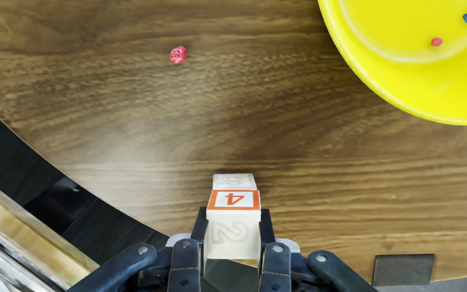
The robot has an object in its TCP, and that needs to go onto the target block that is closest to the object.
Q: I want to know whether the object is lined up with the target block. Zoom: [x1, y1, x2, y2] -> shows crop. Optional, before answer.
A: [180, 150, 280, 250]
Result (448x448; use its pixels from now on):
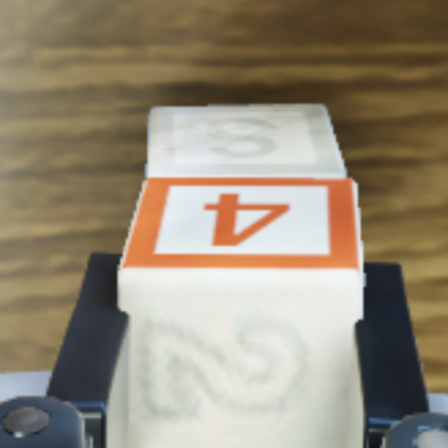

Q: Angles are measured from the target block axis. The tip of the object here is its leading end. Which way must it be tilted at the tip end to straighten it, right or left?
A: left

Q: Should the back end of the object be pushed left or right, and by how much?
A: Right, 5.2°
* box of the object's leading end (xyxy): [143, 171, 356, 374]
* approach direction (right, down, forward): [-0.05, -0.23, 0.97]
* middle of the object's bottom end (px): (249, 274)
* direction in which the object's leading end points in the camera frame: [0.04, -0.24, 0.97]

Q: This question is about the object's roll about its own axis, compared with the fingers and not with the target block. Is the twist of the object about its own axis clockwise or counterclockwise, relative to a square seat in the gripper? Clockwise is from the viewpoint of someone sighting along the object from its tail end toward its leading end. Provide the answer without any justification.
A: counterclockwise
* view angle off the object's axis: 25.7 degrees
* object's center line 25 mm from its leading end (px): (242, 363)

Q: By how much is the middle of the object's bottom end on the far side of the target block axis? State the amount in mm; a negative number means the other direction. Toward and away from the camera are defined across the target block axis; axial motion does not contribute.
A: -0.3
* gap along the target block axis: 2.4 mm
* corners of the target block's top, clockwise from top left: (144, 176), (348, 172), (345, 358), (148, 363)
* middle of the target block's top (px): (247, 269)
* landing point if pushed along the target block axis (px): (248, 267)
